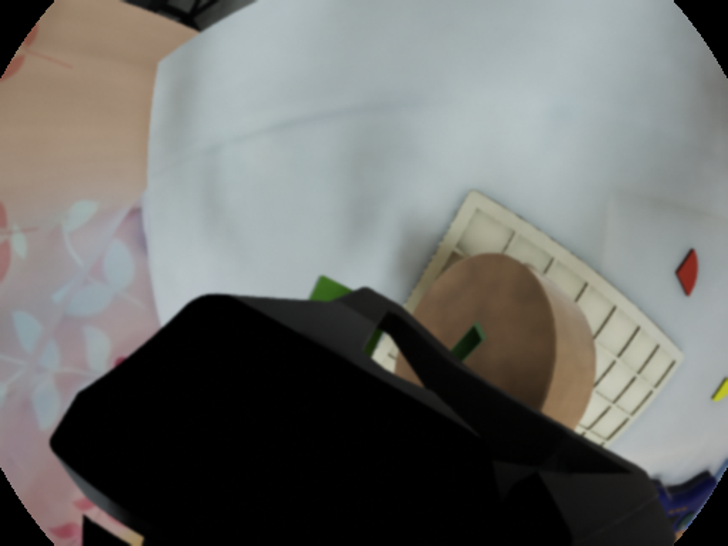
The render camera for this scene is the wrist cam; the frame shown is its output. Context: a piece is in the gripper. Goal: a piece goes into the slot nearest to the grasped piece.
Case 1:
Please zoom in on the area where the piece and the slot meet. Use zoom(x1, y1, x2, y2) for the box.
zoom(300, 270, 520, 490)
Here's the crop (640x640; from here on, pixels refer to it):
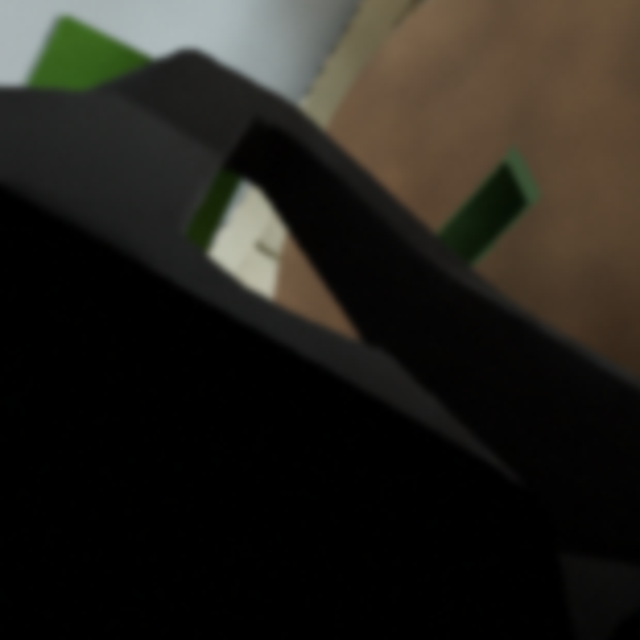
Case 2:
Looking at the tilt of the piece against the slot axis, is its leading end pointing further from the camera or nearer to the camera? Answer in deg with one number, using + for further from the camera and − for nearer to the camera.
1
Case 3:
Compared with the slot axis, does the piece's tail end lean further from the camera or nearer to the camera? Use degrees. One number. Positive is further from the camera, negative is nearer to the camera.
-1
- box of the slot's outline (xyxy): [371, 160, 528, 346]
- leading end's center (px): [214, 219]
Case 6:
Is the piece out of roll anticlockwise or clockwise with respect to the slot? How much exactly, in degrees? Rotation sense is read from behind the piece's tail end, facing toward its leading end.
anticlockwise, 31°
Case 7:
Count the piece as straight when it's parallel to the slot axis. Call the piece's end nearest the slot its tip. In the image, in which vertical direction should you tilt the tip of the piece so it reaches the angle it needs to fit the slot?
Up
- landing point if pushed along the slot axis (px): [436, 278]
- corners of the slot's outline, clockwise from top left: [505, 160], [528, 203], [385, 346], [371, 302]
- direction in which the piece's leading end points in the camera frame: [0.84, 0.45, 0.30]
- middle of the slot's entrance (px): [444, 258]
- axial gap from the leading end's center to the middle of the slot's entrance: 32.0 mm
